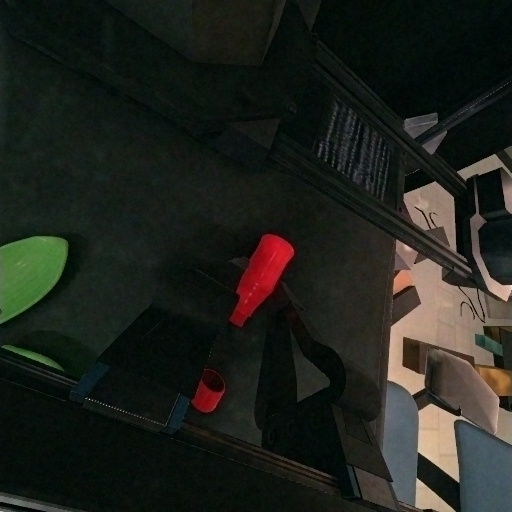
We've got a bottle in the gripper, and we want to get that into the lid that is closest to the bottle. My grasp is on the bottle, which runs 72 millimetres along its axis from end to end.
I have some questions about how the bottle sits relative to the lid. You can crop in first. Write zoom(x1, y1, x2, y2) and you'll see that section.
zoom(120, 230, 300, 410)
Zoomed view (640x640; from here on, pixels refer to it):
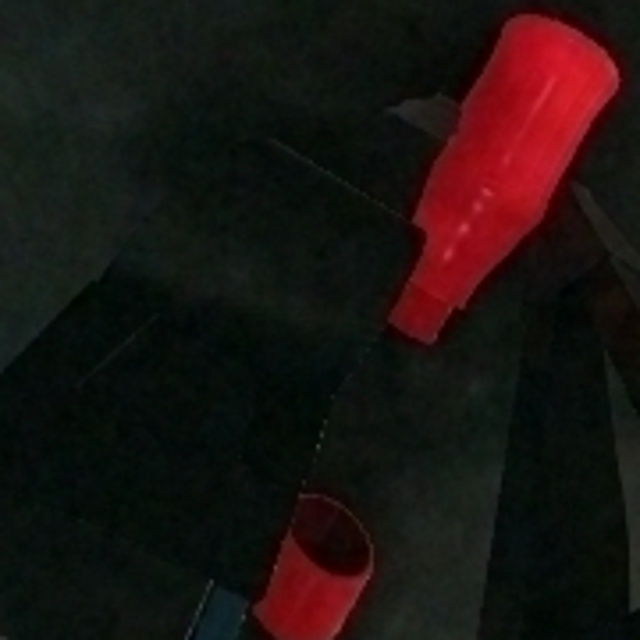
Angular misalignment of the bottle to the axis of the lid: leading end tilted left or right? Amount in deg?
right, 1°
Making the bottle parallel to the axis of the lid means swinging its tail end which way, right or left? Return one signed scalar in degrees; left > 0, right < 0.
-1
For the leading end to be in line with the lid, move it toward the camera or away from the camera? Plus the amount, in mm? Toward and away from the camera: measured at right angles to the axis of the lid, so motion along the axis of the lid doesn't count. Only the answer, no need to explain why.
toward, 2.9 mm
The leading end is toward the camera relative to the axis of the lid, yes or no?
no
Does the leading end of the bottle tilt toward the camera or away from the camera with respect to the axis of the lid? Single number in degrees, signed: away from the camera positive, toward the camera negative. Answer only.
-1
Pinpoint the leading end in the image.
(402, 321)
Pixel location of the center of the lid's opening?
(330, 533)
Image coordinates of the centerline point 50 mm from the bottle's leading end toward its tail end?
(521, 123)
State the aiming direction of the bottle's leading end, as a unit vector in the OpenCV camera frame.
[-0.52, 0.83, -0.20]
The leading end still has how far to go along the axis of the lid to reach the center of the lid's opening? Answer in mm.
38.1 mm
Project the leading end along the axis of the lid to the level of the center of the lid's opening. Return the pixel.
(296, 496)
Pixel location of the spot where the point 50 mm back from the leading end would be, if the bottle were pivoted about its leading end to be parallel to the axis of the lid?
(523, 124)
